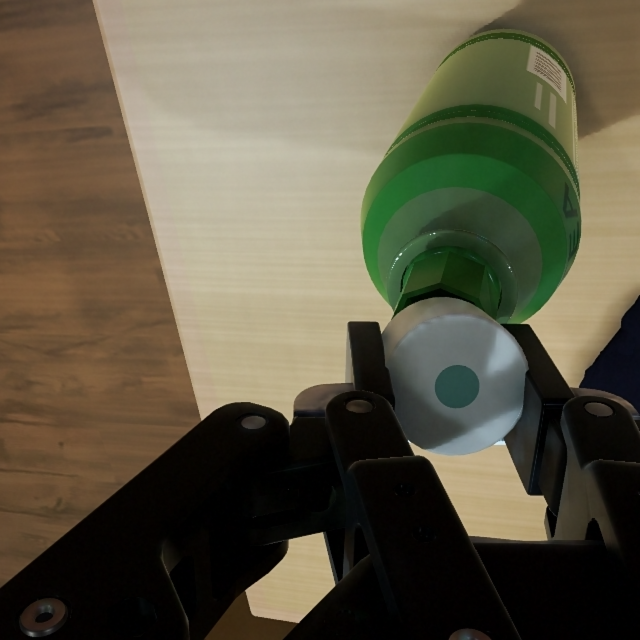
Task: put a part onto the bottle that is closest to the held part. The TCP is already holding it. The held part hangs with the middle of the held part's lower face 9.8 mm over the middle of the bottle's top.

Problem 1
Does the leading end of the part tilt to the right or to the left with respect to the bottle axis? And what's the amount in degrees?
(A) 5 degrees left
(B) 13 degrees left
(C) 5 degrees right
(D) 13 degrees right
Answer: B

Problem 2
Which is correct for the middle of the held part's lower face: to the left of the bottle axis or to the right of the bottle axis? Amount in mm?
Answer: Right, 1.7 mm

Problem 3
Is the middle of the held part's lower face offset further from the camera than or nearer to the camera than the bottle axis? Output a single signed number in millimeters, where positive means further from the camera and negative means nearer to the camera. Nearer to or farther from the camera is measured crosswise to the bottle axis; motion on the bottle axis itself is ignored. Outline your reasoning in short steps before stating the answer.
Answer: Leading end at [439, 361], bottle at [440, 328]
Gap along the axis ≈ 9.8 mm
Pushed straight on, it lands at [445, 338]
Its miss has a component of 8.4 px further from the camera
Scale that way ≈ 3.55 px/mm
Offset = 8.4 / 3.55 = 2.4 mm
Final answer: 2.4

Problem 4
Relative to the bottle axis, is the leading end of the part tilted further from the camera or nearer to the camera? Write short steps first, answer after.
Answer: Leading end at [439, 361]
20 mm back along its center line: [456, 385]
If it were straight, that would be at [426, 414]
The difference has a component of 29.8 px nearer to the camera
At about 3.91 px/mm, that's 29.8 / 3.91 = 7.6 mm
Its rear end leans asin(7.6 / 20) = 22° that way, so its leading end points further from the camera
Final answer: Further
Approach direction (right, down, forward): [0.27, -0.51, 0.82]
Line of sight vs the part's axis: 17 degrees
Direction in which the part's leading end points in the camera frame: [-0.01, -0.19, 0.98]
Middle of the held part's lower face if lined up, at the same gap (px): [434, 351]
